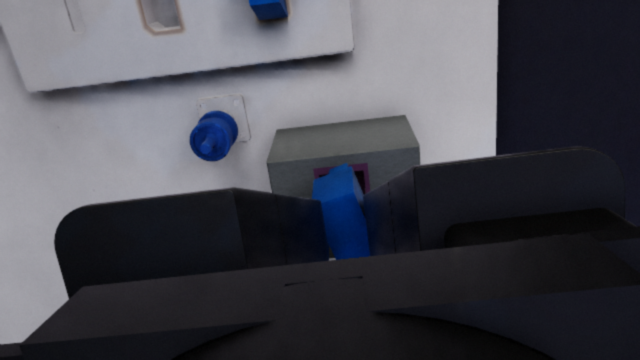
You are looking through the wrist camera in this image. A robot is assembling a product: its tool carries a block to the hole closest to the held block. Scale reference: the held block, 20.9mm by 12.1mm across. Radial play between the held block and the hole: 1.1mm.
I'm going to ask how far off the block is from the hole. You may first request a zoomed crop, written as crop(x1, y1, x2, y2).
crop(240, 80, 440, 280)
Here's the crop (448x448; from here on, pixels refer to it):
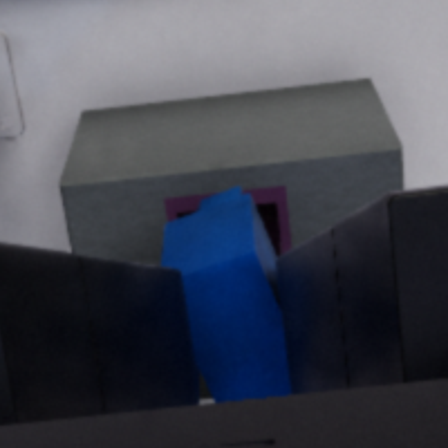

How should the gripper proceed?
Twist the block 15° clockwise, as seen from its back end. Move the block 7 mm to the far side. Then slide it straight in.

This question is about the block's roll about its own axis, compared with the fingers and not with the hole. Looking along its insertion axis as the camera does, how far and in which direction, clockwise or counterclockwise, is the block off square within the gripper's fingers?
It's 14° counterclockwise off square in the fingers.

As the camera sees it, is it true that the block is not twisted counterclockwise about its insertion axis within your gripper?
No
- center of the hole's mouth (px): [235, 280]
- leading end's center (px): [234, 245]
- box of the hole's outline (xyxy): [176, 202, 291, 353]
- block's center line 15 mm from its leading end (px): [237, 296]

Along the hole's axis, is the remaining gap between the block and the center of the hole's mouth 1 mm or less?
no
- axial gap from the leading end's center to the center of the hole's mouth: 3 mm
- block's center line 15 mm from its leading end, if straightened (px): [237, 294]
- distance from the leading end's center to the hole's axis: 7 mm
